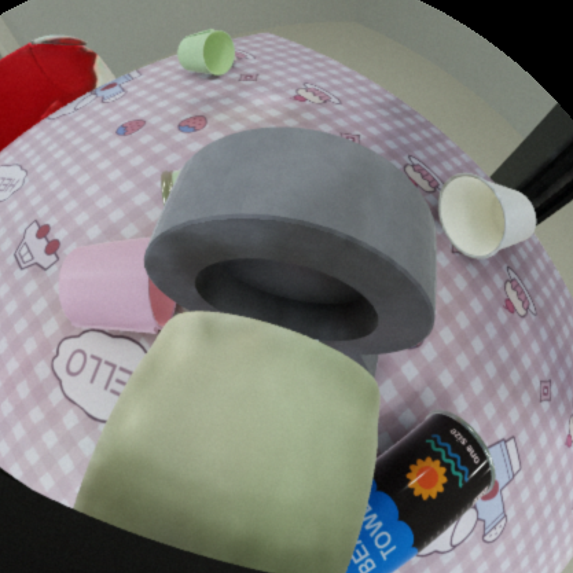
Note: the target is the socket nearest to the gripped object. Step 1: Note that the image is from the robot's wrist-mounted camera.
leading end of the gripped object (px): (274, 357)
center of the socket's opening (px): (285, 308)
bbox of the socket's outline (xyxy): [194, 258, 378, 340]
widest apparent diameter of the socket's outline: 187 px
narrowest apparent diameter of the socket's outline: 71 px
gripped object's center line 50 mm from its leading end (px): (214, 524)
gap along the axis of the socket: 26.5 mm
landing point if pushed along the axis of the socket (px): (293, 273)
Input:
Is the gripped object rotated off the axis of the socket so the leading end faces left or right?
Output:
right
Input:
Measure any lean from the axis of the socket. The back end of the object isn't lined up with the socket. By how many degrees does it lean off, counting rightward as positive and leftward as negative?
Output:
-5°
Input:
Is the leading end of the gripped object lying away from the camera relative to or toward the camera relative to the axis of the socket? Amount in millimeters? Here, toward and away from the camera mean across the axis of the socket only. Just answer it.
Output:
toward, 29.7 mm
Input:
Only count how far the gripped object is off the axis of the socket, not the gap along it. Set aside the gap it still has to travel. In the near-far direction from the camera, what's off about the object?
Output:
It's too near the camera.
